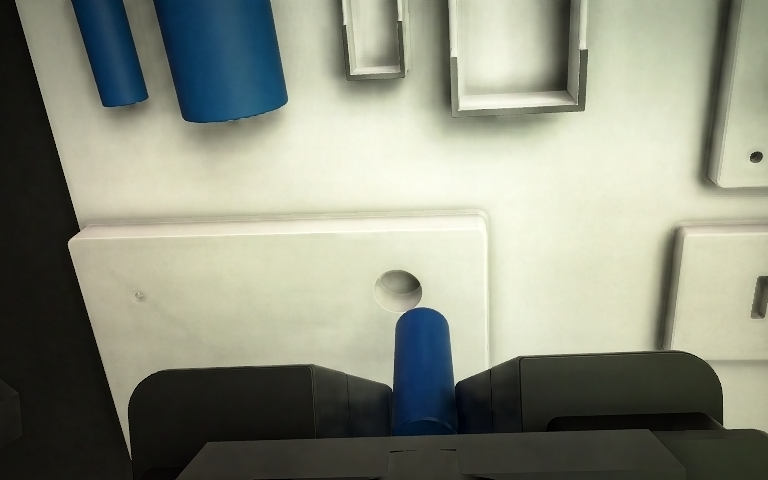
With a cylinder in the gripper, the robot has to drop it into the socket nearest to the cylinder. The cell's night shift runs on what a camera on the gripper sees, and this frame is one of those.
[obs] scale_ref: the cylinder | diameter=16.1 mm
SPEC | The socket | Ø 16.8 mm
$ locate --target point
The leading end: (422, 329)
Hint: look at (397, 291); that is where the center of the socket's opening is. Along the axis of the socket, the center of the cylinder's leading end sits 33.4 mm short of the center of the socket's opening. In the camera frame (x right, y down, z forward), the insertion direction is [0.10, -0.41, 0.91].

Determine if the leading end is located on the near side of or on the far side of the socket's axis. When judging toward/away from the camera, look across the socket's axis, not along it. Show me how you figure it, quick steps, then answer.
Leading end at (422, 329), socket at (397, 291)
Gap along the axis ≈ 33.4 mm
Pushed straight in, it lands at (427, 277)
Its miss has a component of 17.8 px to the near side
Scale that way ≈ 2.53 px/mm
Offset = 17.8 / 2.53 = 7.0 mm
=> Near side

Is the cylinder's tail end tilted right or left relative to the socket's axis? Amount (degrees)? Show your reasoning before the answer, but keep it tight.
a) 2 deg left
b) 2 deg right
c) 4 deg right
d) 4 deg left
Leading end at (422, 329)
30 mm back along its center line: (423, 393)
If it were straight, that would be at (416, 391)
The difference has a component of 7.9 px right
At about 3.89 px/mm, that's 7.9 / 3.89 = 2.0 mm
Its tail end leans asin(2.0 / 30) = 4° that way, so its leading end points left
=> c

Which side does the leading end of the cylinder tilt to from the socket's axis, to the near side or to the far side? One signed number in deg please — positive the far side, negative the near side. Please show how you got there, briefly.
If it were straight, the cylinder would be seen about 32° from end-on
It's seen about 33° from end-on
Its tail end leans 33 - 32 = 1° to the far side, so its leading end points to the near side
=> -1
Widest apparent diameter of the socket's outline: 47 px
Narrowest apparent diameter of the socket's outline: 42 px
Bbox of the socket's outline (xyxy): [374, 270, 421, 312]
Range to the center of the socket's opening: 23.1 cm
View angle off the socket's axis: 29 deg
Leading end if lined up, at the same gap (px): (388, 344)
